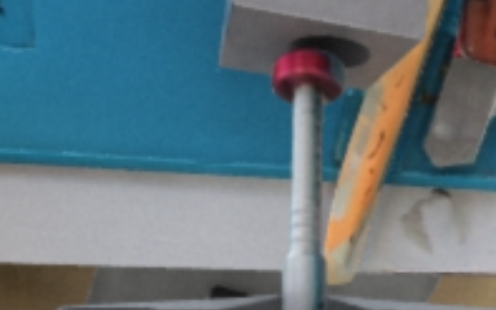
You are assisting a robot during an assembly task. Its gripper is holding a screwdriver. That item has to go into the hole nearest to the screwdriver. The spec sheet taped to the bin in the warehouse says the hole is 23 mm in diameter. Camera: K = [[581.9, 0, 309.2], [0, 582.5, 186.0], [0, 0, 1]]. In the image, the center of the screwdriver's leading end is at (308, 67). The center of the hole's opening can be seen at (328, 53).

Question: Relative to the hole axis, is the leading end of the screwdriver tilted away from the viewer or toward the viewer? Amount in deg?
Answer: 12.5° away

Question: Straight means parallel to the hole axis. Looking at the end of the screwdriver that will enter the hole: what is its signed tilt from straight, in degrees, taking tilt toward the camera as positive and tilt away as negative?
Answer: -12.5°

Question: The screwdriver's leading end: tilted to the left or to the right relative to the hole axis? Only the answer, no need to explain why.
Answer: Left

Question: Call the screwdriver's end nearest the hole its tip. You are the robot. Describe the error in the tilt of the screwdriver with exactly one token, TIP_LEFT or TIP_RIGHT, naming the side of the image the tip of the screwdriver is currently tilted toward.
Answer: TIP_LEFT

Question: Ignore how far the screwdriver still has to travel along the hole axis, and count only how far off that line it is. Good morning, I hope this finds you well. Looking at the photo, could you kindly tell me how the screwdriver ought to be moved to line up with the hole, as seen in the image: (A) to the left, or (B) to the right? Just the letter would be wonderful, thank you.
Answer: B

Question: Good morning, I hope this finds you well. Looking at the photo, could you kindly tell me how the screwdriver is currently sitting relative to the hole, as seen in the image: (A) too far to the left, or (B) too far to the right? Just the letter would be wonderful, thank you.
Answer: A
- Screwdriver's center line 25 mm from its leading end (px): (307, 151)
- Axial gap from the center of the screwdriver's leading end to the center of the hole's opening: 4 mm
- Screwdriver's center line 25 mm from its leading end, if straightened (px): (300, 157)
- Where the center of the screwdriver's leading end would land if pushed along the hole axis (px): (310, 53)
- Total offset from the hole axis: 5 mm
